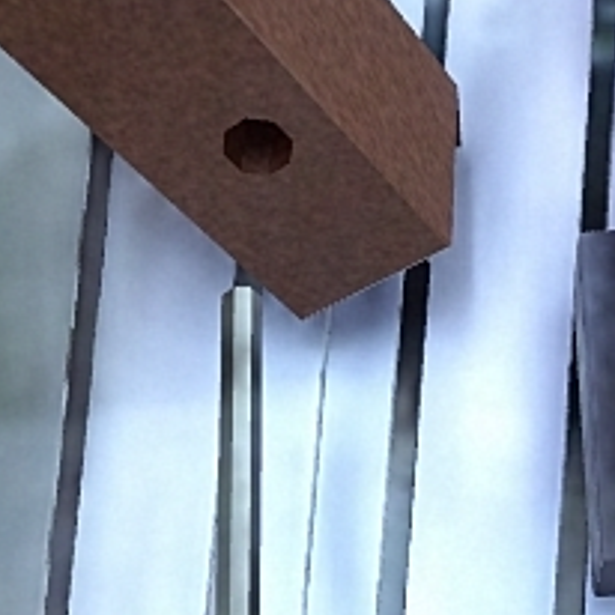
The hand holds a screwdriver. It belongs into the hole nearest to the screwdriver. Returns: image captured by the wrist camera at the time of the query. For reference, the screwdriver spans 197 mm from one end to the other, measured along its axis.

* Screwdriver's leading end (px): (241, 301)
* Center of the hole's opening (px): (257, 147)
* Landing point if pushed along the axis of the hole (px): (257, 145)
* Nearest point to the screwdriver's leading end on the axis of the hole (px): (241, 303)
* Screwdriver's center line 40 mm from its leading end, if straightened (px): (215, 554)
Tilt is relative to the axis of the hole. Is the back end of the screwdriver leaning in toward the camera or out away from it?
toward
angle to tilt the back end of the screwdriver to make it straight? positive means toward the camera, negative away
-2°
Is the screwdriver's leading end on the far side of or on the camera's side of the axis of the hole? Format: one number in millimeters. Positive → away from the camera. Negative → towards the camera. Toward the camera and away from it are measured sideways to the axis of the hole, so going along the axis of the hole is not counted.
0
